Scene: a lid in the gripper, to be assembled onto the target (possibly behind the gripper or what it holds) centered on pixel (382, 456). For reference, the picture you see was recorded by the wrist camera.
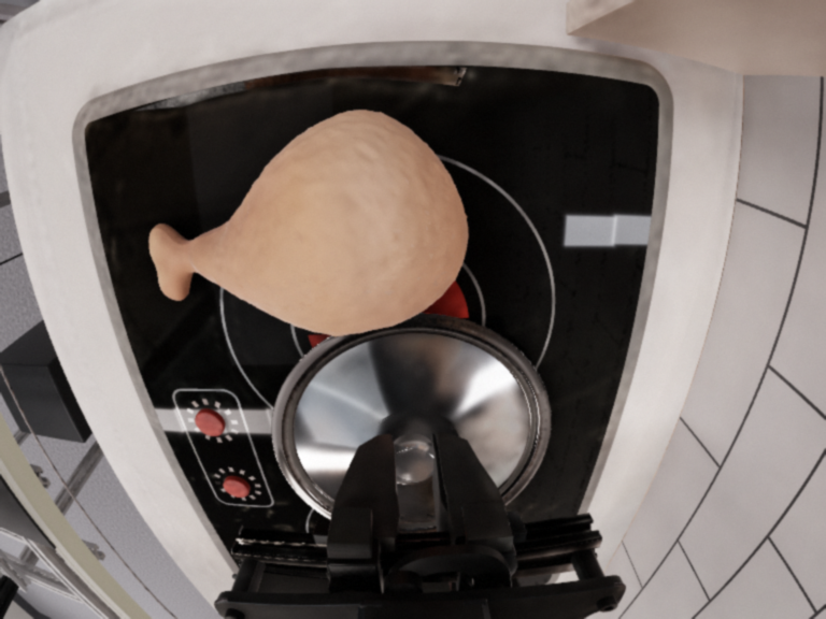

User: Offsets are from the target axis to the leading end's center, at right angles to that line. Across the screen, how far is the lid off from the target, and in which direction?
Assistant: 11 mm to the right
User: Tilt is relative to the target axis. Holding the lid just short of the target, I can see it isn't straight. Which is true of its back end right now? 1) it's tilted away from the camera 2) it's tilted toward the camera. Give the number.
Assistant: 2
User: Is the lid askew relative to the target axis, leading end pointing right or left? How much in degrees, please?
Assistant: 1° left
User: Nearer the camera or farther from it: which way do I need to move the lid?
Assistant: Farther from it.
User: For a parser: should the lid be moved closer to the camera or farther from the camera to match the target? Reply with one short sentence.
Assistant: It should be moved farther from the camera.
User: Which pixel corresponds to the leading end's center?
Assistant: [413, 442]
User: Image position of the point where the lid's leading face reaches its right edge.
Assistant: [531, 436]
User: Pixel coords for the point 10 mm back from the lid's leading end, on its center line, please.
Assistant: [414, 459]
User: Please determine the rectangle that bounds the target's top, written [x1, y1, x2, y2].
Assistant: [80, 86, 661, 595]
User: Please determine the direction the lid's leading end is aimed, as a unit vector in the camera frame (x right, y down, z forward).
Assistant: [-0.05, -0.32, 0.94]
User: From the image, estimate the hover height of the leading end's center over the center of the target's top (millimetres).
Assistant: 6
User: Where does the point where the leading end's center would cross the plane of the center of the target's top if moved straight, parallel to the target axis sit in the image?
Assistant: [412, 431]
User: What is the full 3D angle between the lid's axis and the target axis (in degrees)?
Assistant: 6
